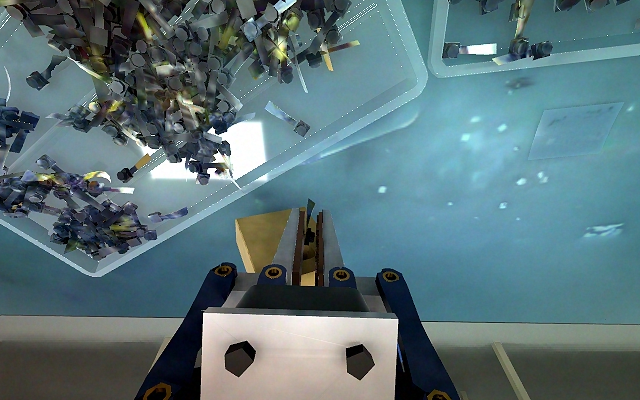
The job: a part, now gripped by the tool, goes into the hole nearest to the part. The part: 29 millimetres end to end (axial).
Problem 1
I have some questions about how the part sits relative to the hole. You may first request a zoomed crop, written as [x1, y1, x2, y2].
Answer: [260, 190, 360, 290]
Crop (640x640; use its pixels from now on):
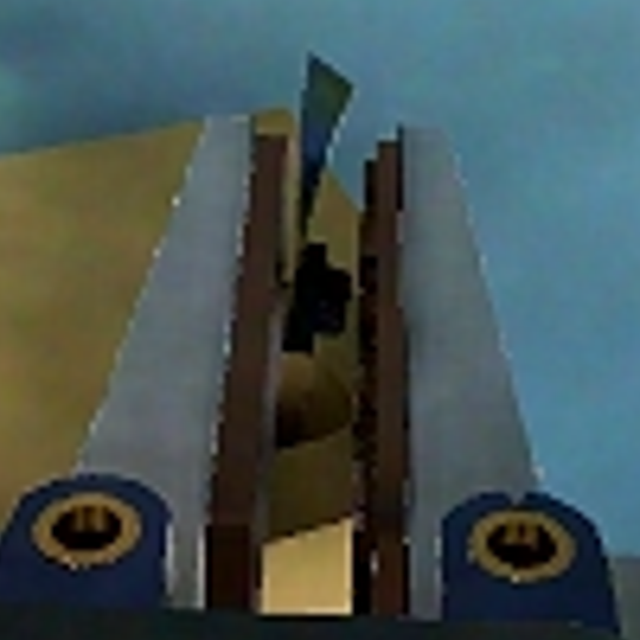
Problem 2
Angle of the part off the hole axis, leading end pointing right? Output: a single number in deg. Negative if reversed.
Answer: -0.7
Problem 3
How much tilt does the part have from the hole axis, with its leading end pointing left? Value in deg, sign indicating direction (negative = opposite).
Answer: 0.7
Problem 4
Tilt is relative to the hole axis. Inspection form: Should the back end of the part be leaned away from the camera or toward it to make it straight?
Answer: The back end should be leaned 3.1° toward the camera.
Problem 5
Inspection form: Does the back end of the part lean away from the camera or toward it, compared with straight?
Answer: The back end leans 3.1° away from the camera.
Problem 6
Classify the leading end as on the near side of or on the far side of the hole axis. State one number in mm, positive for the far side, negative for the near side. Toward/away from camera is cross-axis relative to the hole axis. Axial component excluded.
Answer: -1
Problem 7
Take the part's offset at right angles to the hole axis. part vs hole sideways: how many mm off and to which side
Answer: 2 mm, right
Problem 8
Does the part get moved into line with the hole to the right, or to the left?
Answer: left
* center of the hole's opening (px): (286, 393)
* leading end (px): (311, 331)
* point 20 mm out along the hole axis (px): (308, 236)
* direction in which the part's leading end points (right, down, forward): [-0.15, 0.84, 0.52]
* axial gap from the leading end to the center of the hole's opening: 9 mm
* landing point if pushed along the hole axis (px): (300, 402)
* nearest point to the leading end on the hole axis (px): (296, 321)
